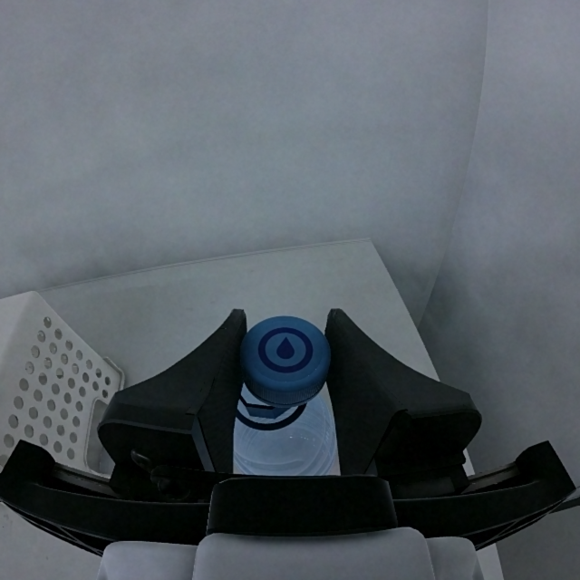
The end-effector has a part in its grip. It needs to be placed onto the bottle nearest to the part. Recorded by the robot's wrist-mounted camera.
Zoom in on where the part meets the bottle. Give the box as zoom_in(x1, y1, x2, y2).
zoom_in(200, 280, 370, 450)
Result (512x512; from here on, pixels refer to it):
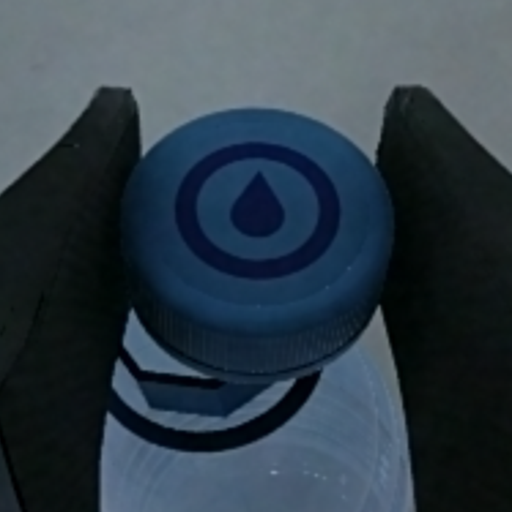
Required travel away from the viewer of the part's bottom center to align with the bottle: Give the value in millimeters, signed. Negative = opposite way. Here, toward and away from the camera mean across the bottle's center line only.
-0.5
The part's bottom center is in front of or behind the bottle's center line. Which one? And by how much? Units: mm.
0.5 mm behind
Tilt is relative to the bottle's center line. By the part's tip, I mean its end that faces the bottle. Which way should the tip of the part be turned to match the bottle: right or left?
Right
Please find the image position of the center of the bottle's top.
[192, 297]
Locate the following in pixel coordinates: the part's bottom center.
[254, 267]
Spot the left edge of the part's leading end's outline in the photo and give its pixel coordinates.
[126, 287]
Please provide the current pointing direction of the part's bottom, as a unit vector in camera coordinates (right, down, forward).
[-0.04, 0.70, 0.71]
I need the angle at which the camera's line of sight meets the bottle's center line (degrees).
29
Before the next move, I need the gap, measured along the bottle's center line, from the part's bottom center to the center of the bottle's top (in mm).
3.3
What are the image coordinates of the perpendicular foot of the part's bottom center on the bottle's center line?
[188, 285]
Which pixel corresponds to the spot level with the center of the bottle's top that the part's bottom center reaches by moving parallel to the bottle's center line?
[256, 280]
